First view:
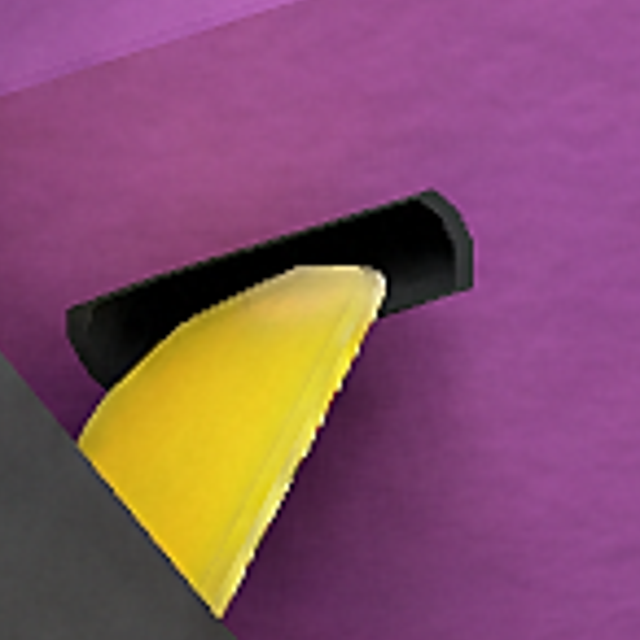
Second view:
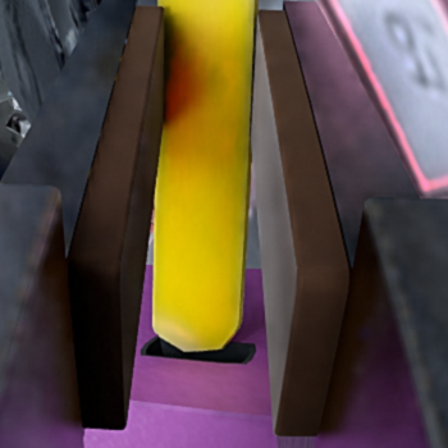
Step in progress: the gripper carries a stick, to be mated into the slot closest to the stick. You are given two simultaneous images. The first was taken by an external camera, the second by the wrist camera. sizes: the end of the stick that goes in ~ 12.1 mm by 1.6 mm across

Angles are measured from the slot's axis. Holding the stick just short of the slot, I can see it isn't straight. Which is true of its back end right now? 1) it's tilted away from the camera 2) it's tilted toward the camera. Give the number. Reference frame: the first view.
1

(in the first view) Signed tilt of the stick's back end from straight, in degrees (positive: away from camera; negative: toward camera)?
+7°

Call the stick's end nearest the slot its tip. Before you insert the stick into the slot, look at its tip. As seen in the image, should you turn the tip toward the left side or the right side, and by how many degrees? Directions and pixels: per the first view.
The left side, 10 degrees

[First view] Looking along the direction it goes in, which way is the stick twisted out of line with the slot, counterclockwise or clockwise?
It's twisted 8° counterclockwise out of line.

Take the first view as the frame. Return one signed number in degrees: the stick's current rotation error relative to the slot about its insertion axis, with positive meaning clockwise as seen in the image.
-8
